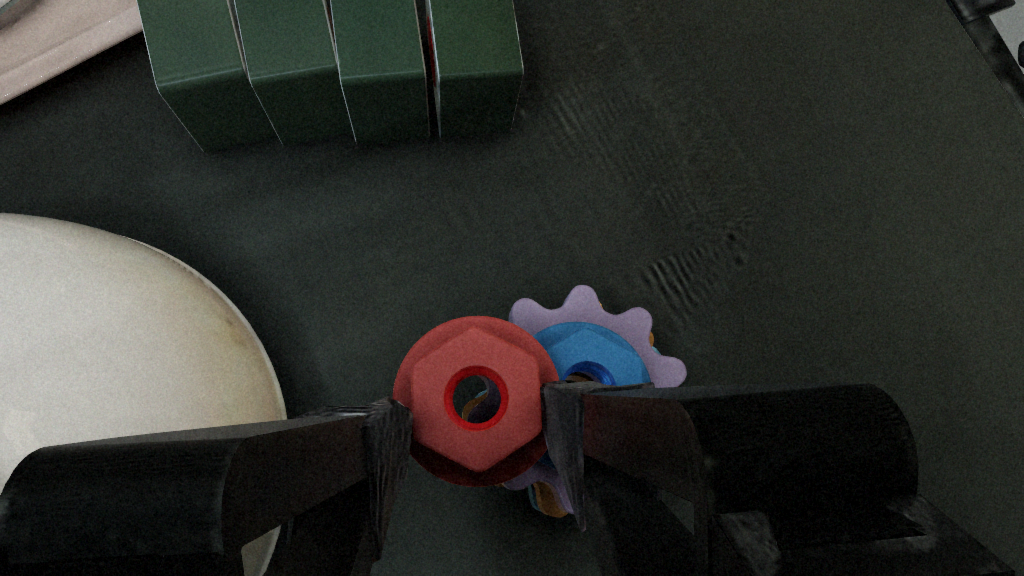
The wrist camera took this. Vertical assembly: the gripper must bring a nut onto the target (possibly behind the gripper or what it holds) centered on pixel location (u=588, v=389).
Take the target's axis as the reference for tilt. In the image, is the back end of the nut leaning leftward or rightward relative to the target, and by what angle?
Leftward, 3.4°
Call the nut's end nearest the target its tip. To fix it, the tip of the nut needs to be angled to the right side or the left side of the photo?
It needs to be angled to the left side.
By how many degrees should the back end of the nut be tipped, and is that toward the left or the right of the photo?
3.4°, toward the right.
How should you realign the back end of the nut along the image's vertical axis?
Tilt it up
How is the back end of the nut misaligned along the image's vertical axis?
Tilted down
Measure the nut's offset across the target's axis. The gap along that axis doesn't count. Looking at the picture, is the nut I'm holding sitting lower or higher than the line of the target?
lower
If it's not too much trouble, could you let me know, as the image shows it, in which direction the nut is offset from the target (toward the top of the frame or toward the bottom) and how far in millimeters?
Toward the bottom of the frame, 2.6 mm
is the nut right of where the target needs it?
no
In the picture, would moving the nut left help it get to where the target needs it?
No
